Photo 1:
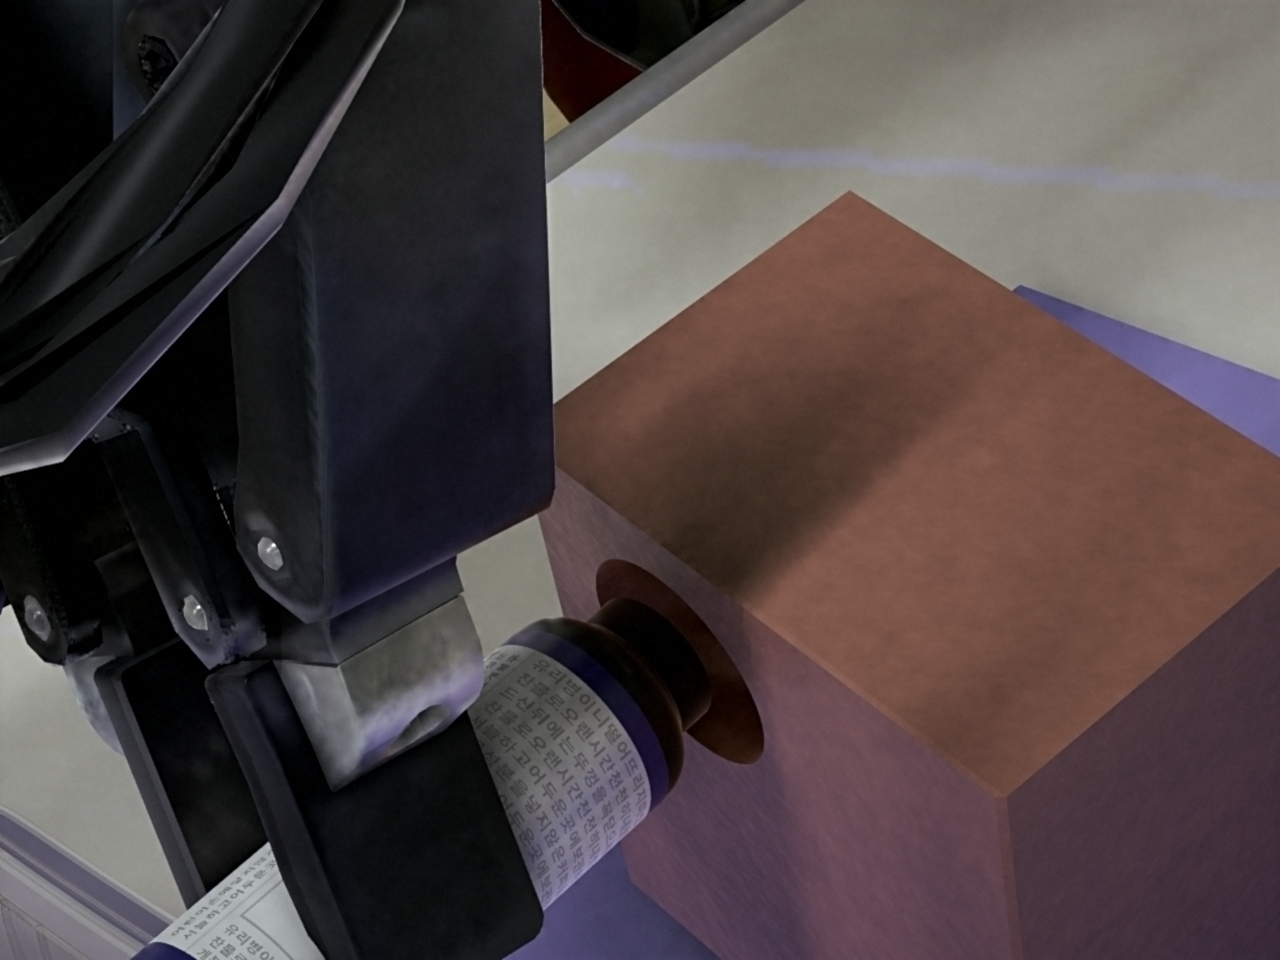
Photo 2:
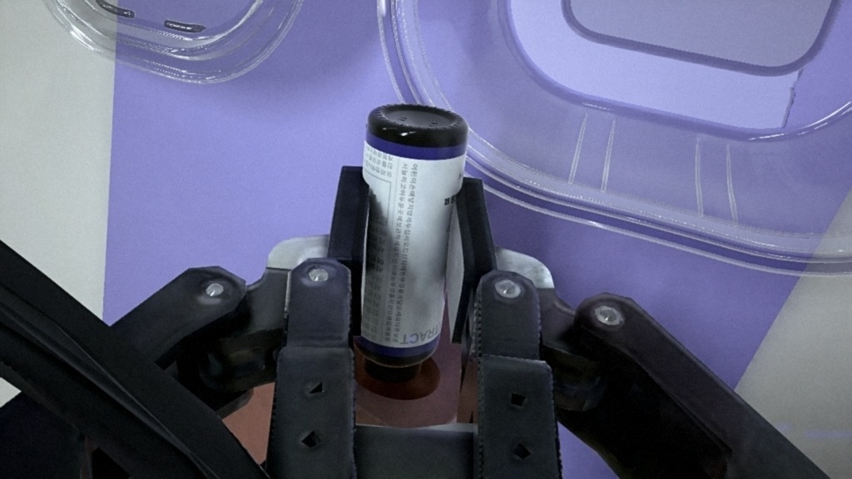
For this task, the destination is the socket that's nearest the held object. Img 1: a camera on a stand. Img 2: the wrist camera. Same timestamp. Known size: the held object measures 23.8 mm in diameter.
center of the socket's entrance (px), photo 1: [678, 662]
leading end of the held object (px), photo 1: [656, 657]
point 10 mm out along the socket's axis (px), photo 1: [610, 715]
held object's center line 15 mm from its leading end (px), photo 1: [561, 740]
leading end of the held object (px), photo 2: [391, 364]
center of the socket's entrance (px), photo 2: [393, 366]
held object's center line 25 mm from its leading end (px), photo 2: [400, 285]
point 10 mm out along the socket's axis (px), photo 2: [401, 337]
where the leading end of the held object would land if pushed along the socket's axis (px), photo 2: [389, 371]
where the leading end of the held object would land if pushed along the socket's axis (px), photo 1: [672, 645]
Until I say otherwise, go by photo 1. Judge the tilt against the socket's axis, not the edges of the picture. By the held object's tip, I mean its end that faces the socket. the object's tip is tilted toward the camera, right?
no
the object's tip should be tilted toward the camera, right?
yes
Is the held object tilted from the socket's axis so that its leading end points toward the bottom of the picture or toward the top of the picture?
up
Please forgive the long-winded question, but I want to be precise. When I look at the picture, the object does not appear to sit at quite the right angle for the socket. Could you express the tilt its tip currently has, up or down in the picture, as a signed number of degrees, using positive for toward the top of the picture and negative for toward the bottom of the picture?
+3.3°
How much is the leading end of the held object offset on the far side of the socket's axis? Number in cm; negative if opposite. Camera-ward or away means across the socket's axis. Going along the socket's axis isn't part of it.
-0.17
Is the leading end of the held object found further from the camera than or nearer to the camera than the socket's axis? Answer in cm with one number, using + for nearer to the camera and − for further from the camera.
0.17
